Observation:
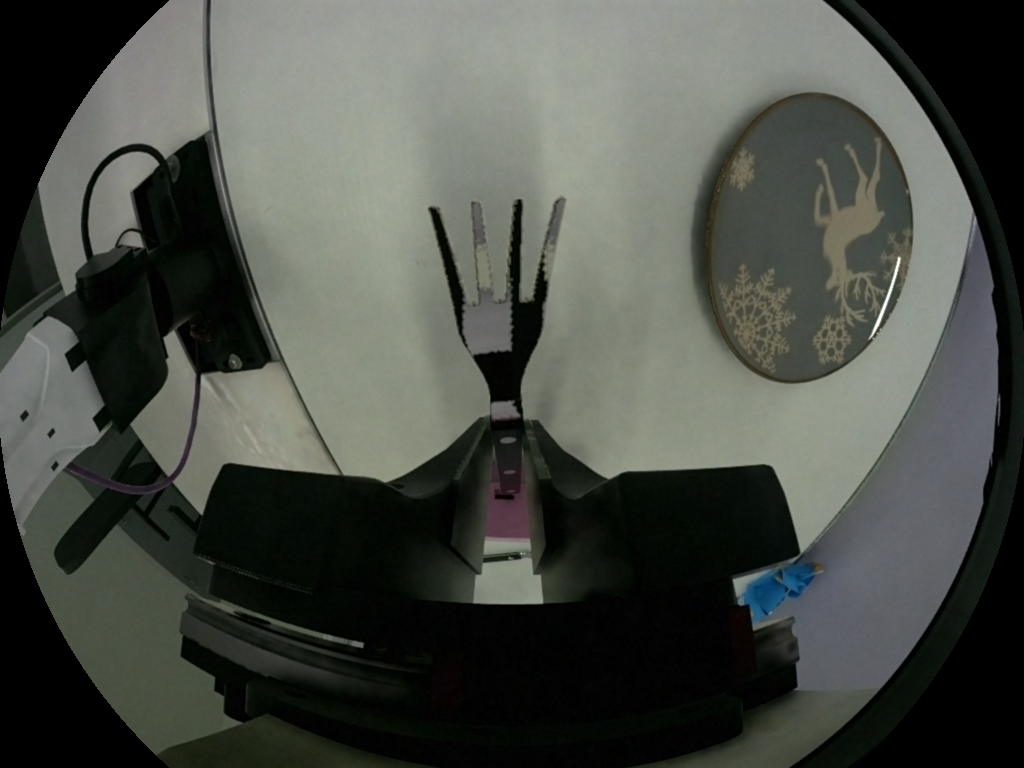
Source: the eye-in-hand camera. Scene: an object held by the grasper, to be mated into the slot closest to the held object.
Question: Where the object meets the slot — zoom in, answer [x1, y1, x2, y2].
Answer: [460, 440, 560, 540]
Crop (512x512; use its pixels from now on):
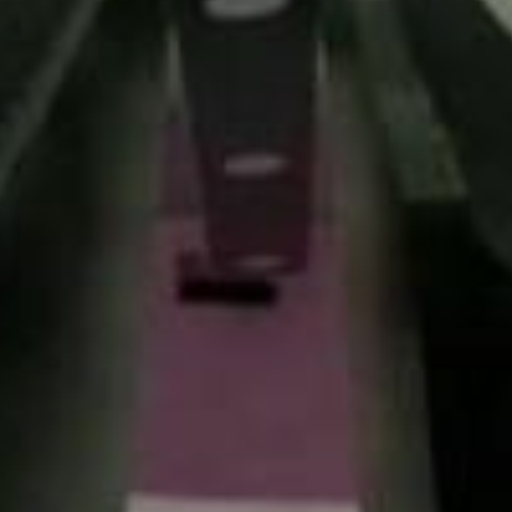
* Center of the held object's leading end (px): (259, 262)
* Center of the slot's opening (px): (225, 278)
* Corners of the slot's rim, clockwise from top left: (173, 251), (279, 255), (277, 306), (170, 301)
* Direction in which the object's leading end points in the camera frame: [0.01, 0.50, 0.86]
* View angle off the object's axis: 13 degrees
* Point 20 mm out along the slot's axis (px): (221, 246)
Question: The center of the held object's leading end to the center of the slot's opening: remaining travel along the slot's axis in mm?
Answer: Unclear when looking along the axis: roughly 0 to 17 mm. A side view would settle it.
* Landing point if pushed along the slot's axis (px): (259, 278)
